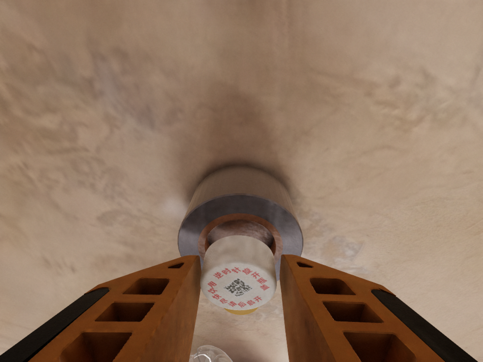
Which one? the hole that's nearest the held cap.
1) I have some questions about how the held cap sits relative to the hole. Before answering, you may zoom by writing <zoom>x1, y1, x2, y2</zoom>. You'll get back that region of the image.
<zoom>160, 180, 290, 310</zoom>
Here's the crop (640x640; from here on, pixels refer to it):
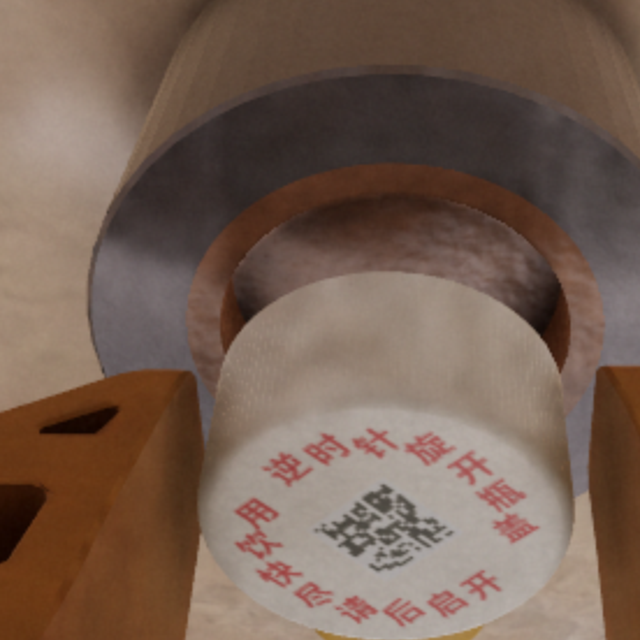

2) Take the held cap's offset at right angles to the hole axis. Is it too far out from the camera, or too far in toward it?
Too far in toward the camera, 1.6 mm.

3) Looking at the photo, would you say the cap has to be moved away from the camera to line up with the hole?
Yes

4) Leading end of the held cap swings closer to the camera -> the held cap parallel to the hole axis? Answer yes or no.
no

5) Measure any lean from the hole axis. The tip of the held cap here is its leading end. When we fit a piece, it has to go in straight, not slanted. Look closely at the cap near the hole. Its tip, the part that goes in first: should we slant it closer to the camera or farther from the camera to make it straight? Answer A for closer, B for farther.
B
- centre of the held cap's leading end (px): [390, 401]
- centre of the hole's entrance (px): [394, 336]
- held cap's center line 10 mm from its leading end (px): [386, 499]
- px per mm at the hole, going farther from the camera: 7.8
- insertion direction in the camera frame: [0.02, -0.44, 0.90]
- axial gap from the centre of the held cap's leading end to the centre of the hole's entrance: 9.7 mm
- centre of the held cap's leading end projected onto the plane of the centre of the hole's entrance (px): [392, 323]
